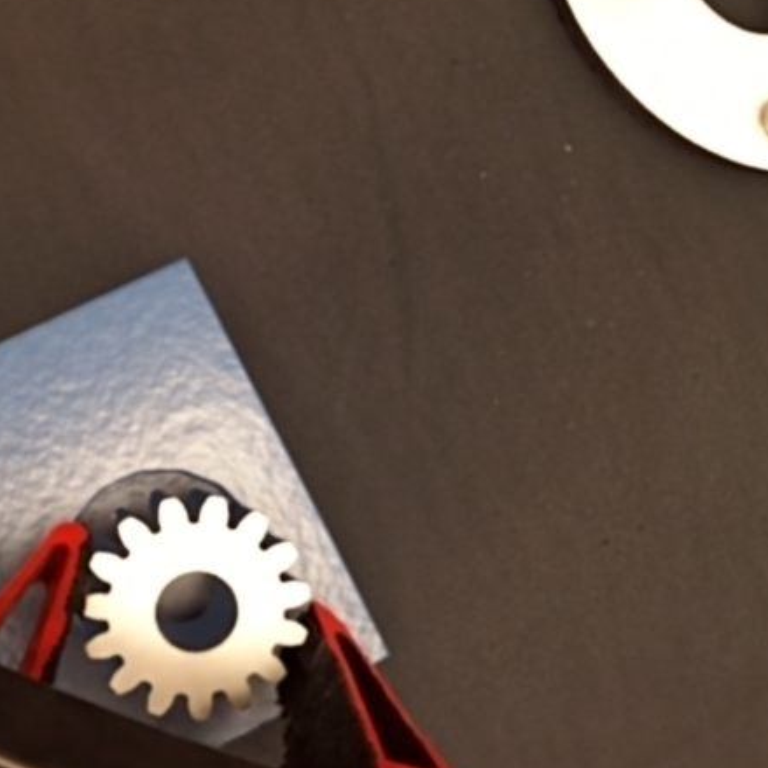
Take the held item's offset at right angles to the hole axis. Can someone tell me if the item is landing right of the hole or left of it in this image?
It's landing right of it.
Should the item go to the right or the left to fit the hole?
It should go to the left.
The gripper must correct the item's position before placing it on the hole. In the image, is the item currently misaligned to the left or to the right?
To the right
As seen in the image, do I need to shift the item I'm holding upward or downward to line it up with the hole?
upward
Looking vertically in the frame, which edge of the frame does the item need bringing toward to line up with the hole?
The top edge
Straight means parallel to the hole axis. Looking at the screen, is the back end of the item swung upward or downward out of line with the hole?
downward
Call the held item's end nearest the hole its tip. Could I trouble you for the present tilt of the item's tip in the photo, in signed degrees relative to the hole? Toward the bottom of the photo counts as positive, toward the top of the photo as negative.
-6°
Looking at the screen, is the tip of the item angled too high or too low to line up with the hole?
Too high
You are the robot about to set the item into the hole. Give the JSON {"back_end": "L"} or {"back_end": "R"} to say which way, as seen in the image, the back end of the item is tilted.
{"back_end": "R"}
